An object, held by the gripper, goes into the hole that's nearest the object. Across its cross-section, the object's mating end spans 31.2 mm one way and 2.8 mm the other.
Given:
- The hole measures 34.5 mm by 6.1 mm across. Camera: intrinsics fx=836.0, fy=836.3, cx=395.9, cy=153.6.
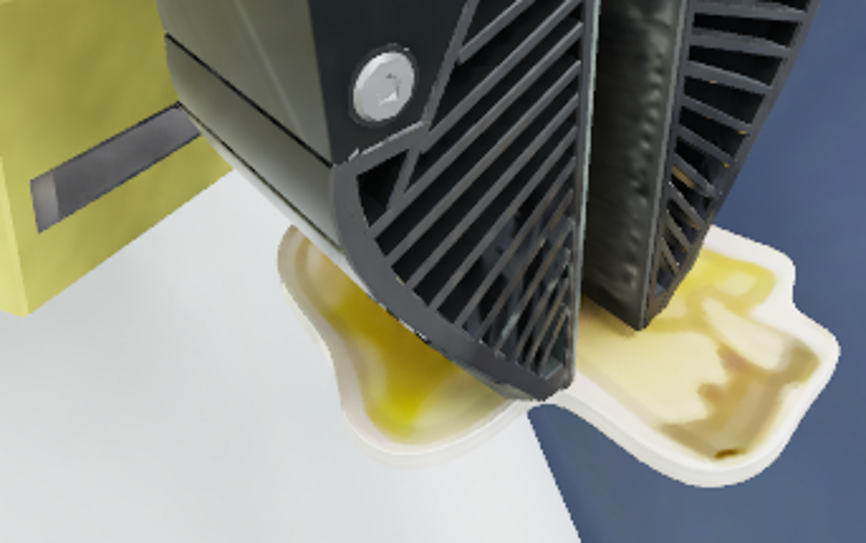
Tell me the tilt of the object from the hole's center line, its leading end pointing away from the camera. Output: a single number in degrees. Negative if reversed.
+0.8

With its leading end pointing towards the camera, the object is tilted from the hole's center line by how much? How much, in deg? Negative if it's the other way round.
-0.8

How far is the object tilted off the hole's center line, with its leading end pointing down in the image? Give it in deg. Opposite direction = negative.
+2.3

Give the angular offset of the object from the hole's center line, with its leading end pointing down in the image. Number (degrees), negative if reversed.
+2.3

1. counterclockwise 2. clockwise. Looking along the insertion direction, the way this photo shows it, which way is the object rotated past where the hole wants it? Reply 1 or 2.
1

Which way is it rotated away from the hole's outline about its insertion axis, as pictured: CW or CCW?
CCW

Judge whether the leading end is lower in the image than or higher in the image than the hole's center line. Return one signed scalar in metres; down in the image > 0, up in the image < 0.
+0.007

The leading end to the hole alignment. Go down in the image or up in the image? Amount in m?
0.007 m up

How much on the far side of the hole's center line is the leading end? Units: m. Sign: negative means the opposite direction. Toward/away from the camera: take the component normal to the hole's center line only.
+0.008

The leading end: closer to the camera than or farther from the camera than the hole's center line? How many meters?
0.008 m farther

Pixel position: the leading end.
(288,235)

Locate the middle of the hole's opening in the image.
(148,142)

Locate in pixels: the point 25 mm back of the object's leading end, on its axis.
(462,274)

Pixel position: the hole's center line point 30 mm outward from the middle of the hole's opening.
(345,190)

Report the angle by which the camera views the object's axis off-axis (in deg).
63.5

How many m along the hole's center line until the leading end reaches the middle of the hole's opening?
0.020 m

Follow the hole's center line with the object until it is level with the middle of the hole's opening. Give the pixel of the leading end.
(167,202)

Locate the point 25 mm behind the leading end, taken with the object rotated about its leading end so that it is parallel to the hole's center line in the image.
(461,282)
